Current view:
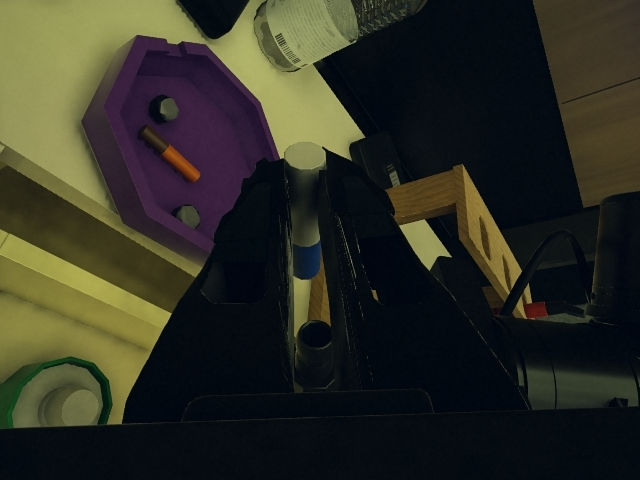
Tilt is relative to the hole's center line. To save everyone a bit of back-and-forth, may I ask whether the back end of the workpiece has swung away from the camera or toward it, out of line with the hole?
Toward

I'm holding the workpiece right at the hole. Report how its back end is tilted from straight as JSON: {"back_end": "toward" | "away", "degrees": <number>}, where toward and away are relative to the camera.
{"back_end": "toward", "degrees": 11}

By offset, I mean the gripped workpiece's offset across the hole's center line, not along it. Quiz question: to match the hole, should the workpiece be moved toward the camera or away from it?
Away from it

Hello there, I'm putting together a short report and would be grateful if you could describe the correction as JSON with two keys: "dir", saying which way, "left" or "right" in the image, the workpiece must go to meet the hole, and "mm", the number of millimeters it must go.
{"dir": "right", "mm": 4.5}
